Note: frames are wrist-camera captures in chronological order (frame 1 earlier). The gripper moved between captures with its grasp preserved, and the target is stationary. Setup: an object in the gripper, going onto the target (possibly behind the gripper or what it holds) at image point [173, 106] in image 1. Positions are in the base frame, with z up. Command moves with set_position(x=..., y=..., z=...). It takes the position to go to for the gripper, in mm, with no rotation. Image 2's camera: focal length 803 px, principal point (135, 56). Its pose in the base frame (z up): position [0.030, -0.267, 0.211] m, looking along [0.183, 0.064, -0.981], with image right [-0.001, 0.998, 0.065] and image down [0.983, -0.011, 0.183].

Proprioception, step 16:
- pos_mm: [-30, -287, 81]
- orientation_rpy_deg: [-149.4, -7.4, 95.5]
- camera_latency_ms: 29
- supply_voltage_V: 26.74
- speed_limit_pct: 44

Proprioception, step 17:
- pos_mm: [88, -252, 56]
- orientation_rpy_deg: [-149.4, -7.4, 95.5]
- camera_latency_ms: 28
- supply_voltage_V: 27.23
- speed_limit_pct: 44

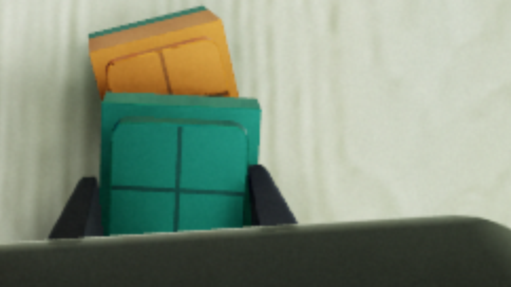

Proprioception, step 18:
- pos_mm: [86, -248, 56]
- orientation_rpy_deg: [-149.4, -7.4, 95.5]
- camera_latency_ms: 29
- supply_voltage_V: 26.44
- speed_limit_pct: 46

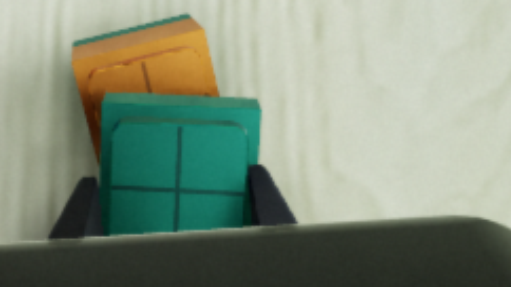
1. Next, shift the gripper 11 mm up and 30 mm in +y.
set_position(x=86, y=-218, z=67)
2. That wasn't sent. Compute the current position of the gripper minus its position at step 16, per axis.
[116, 39, -25]
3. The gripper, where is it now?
[86, -248, 56]
